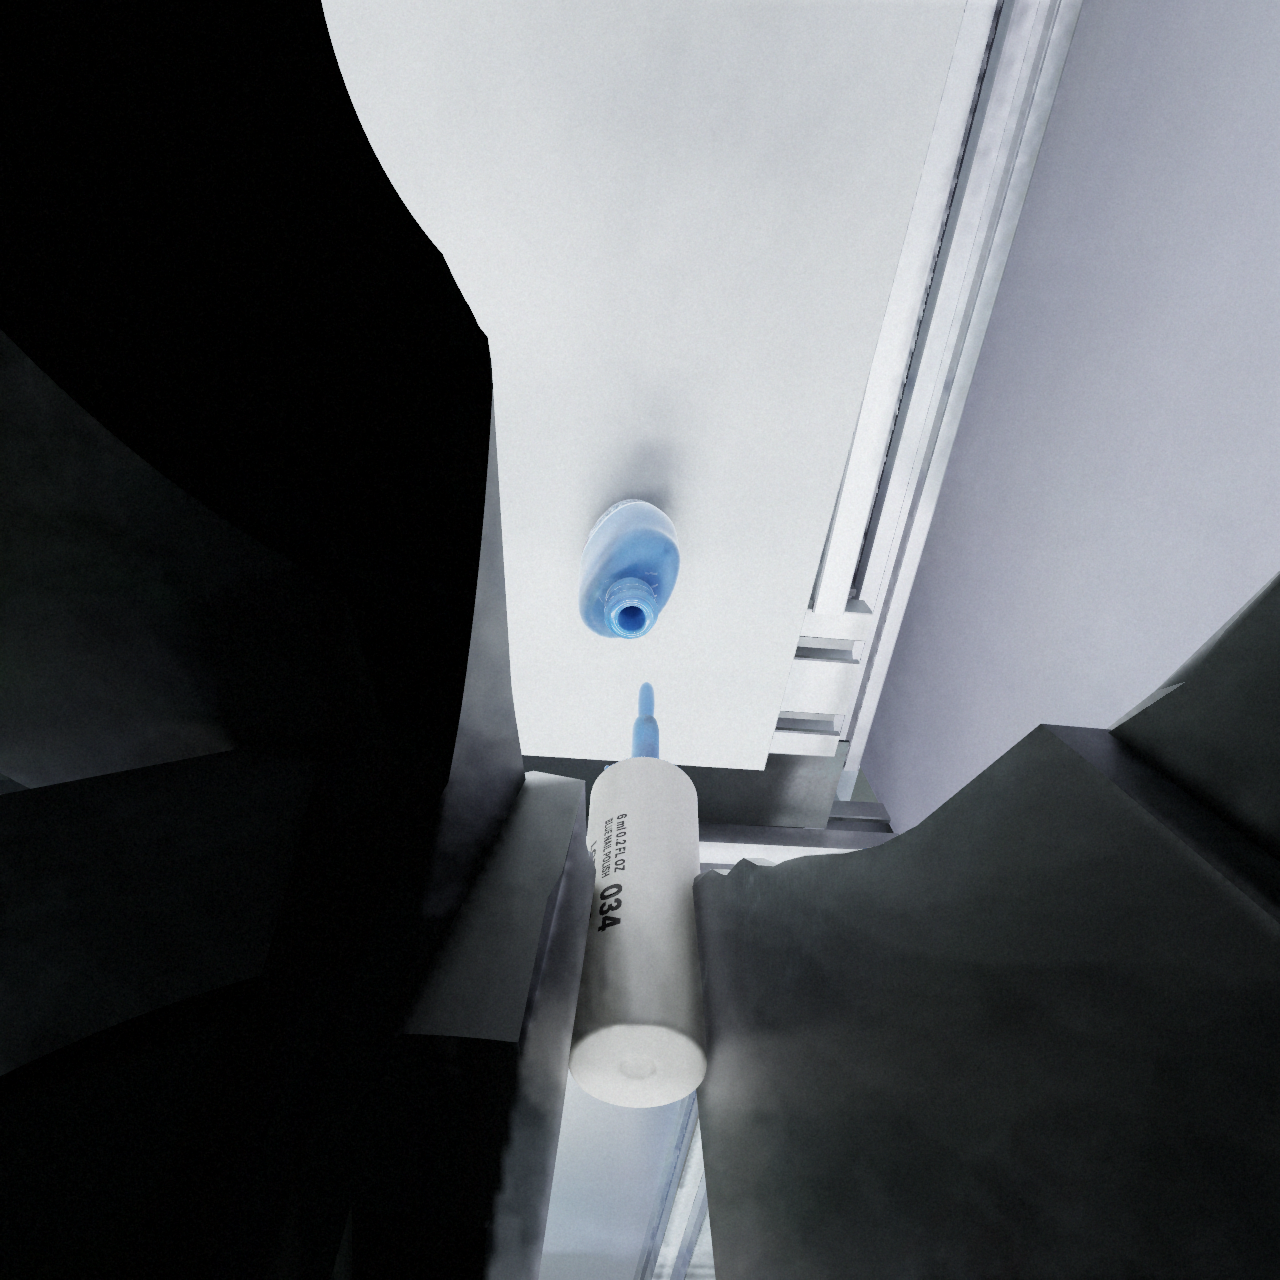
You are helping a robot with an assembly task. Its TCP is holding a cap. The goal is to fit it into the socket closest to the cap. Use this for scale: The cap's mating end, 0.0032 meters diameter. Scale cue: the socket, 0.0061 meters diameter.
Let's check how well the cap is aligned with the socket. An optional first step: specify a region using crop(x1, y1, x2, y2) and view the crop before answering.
crop(560, 570, 820, 830)
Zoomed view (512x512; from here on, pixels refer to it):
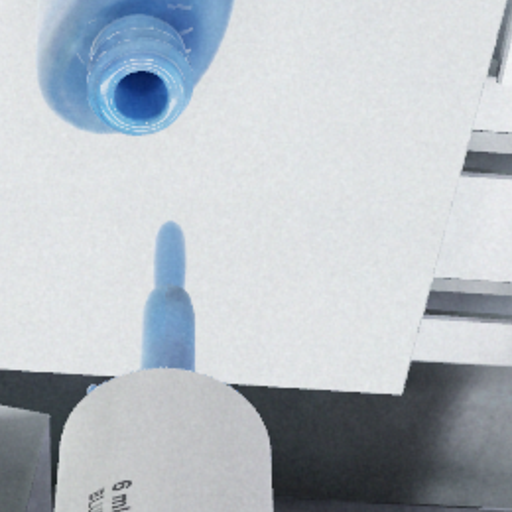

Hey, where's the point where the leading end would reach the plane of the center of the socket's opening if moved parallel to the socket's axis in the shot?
[157, 95]

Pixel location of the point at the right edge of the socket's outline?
[167, 94]

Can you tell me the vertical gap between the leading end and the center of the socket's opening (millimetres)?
29.7

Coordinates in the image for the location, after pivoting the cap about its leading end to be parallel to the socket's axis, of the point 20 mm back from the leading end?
[182, 343]

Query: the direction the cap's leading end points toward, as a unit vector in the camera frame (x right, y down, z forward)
[0.02, -0.47, 0.88]

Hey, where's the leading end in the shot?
[170, 226]

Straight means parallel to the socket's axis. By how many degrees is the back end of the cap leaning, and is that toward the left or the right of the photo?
3.7°, toward the left.

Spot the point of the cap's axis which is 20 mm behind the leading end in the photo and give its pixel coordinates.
[167, 345]
